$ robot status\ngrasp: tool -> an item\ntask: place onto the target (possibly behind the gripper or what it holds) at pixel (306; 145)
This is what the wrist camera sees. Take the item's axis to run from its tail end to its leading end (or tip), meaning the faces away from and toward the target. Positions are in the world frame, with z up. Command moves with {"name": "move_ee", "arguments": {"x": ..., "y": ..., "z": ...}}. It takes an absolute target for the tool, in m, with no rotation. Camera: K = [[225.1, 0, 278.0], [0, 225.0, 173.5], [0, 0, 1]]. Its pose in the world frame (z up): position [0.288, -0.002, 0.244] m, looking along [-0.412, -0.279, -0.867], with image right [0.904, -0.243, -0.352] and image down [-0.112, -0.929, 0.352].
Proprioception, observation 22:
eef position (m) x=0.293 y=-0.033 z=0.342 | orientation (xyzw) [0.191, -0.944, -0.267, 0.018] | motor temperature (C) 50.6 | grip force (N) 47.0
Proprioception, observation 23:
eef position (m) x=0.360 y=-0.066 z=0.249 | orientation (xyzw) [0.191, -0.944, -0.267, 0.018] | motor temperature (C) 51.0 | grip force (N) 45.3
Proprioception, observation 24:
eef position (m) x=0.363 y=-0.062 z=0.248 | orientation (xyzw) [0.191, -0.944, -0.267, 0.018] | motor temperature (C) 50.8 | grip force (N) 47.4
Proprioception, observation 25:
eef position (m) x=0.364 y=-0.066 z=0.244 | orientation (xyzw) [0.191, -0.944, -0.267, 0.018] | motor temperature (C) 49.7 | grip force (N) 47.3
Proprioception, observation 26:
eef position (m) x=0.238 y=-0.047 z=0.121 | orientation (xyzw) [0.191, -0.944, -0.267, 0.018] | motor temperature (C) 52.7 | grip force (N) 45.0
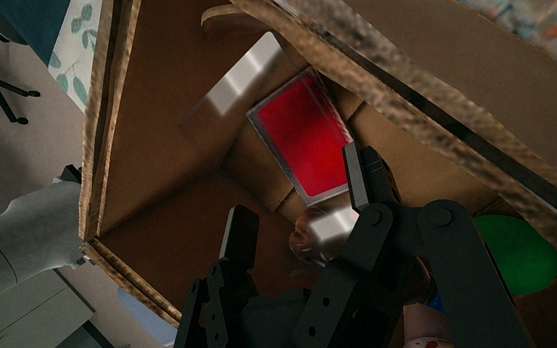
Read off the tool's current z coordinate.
0.121
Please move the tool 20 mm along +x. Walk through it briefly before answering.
Now at x=0.238 y=-0.047 z=0.121
Move by x=0.020 y=0.000 z=0.000
x: 0.238 + 0.020 = 0.258
y: -0.047 + 0.000 = -0.047
z: 0.121 + 0.000 = 0.121
Answer: {"name": "move_ee", "arguments": {"x": 0.258, "y": -0.047, "z": 0.121}}
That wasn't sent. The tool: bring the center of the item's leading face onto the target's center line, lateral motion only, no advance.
{"name": "move_ee", "arguments": {"x": 0.226, "y": -0.052, "z": 0.121}}
